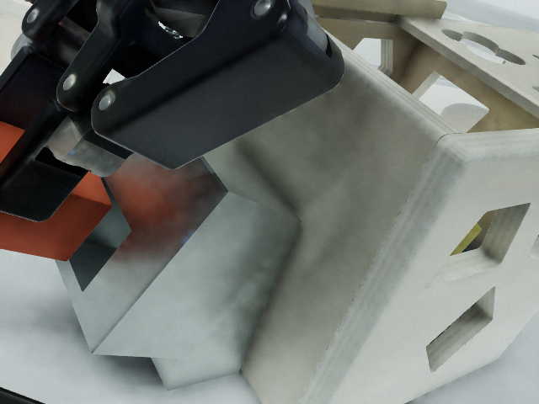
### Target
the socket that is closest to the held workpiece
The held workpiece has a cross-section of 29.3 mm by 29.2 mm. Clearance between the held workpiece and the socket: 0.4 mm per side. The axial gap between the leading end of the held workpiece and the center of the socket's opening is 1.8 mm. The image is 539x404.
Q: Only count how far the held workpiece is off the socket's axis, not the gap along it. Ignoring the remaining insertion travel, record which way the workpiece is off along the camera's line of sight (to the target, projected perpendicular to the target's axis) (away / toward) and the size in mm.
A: Away, 10.3 mm

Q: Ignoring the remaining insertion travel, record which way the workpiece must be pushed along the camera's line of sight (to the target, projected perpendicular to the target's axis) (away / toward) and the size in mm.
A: Toward, 10.3 mm

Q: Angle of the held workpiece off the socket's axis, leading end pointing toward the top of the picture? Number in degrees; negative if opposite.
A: -0.3

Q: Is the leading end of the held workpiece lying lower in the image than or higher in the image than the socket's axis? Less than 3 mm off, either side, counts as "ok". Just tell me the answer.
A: higher

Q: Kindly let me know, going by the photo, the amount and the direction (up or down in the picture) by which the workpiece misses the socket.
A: Up, 7.6 mm

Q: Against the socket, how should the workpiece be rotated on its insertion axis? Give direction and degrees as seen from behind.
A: Anticlockwise 2.9°

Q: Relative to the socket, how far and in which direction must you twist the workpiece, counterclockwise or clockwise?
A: Twist it 2.9° counterclockwise.
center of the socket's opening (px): (92, 232)
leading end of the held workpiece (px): (78, 207)
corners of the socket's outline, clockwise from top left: (102, 176), (131, 230), (82, 292), (58, 234)
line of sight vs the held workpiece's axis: 57.3°
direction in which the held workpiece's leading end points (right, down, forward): [0.59, 0.25, 0.77]
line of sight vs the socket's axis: 55.4°
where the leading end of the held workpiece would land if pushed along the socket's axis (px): (83, 208)
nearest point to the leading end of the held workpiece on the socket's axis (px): (88, 231)
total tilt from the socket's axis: 0.3°
